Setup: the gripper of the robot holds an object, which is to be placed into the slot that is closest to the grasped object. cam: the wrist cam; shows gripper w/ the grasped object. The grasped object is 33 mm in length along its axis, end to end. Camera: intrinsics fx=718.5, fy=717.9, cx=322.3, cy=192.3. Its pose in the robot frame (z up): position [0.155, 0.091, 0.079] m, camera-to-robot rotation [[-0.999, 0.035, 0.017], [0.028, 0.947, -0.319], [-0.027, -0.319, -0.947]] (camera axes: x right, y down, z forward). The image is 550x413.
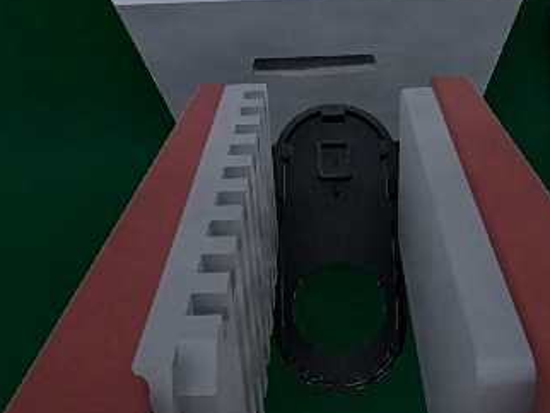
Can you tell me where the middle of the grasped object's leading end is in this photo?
(332, 103)
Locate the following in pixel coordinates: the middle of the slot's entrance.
(314, 66)
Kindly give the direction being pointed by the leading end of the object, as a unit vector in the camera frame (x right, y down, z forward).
[-0.02, -0.95, 0.31]
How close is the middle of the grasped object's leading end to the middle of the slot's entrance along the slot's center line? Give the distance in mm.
6.8 mm
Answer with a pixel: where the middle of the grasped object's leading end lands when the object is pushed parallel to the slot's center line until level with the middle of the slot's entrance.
(330, 52)
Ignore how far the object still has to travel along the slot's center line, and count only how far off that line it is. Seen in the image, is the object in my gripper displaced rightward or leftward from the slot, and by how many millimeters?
Rightward, 2.1 mm
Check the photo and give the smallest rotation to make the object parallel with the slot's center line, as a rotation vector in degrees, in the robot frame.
[0, 0, 0]
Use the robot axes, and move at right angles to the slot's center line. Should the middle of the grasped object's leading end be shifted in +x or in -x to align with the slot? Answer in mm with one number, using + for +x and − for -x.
2.1
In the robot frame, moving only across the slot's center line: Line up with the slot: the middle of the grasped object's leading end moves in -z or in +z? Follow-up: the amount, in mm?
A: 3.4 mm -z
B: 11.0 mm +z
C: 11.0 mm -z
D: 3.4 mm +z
A
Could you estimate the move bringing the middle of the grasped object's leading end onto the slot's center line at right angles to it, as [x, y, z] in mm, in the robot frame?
[2.1, 0.0, -3.4]
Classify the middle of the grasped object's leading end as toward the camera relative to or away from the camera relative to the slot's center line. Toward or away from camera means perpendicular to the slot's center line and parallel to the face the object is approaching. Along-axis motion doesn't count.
Toward
